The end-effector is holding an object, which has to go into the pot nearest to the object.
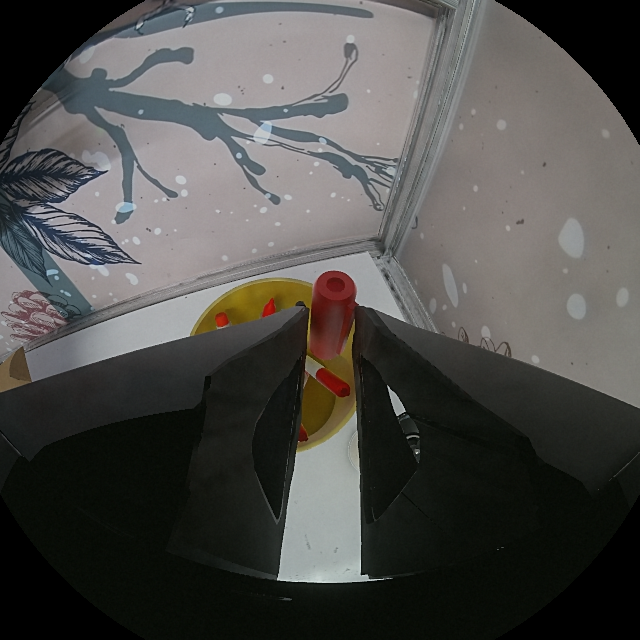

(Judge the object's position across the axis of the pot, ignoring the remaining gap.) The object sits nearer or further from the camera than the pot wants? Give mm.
Nearer, 16.8 mm.
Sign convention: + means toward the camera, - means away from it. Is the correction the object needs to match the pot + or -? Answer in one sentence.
The correction is -.
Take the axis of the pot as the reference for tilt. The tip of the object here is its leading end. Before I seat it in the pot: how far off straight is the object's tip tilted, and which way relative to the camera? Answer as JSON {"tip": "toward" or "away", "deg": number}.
{"tip": "toward", "deg": 2.7}
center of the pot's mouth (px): [272, 355]
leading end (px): [325, 344]
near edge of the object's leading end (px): [328, 360]
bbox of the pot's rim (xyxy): [186, 280, 364, 451]
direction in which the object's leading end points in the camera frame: [-0.05, 0.51, 0.86]
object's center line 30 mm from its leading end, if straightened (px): [333, 305]
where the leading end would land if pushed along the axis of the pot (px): [318, 377]
